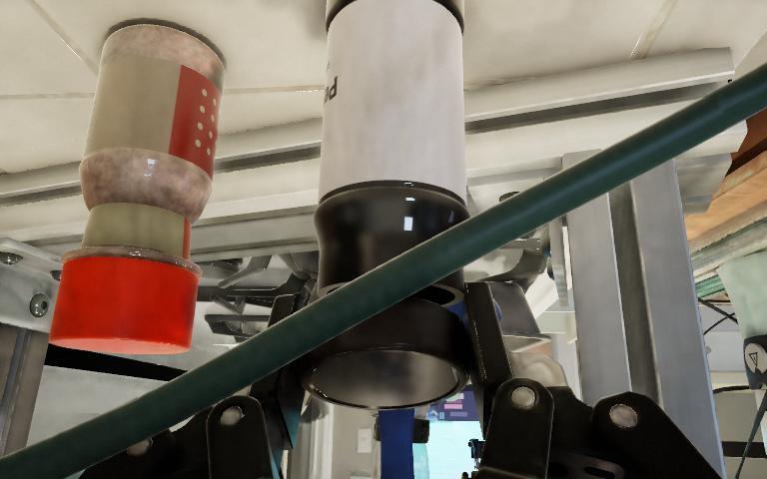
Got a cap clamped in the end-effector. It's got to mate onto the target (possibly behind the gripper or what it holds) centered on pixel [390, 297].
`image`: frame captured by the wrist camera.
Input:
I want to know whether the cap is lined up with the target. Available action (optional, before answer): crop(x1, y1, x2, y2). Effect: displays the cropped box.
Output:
crop(210, 170, 480, 440)
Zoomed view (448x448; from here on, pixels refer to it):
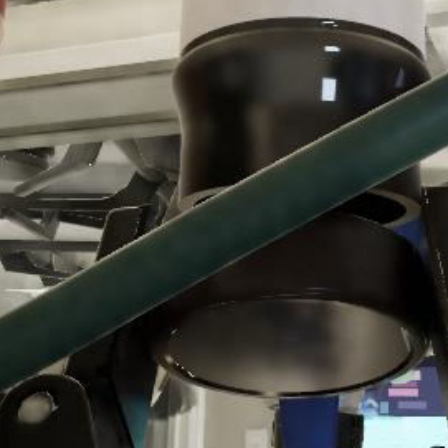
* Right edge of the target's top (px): (422, 213)

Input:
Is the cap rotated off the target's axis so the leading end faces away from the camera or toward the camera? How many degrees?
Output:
Away, 18 degrees

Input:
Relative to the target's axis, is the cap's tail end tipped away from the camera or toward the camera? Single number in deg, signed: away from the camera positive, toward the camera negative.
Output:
-18
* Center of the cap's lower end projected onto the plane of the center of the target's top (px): (289, 219)
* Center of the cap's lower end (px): (288, 274)

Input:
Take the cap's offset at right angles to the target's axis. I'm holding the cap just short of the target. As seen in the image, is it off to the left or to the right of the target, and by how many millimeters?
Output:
To the left, 1.7 mm

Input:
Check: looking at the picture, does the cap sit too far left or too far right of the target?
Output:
Too far left
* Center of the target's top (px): (299, 212)
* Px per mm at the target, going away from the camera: 1.3

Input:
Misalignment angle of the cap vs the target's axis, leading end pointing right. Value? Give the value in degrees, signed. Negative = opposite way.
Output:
-1

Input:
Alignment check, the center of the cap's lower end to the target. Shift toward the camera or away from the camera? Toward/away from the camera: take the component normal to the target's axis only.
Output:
Toward

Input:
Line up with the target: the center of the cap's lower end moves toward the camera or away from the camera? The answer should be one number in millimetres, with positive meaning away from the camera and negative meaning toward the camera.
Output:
-6.0
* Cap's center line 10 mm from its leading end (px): (289, 330)
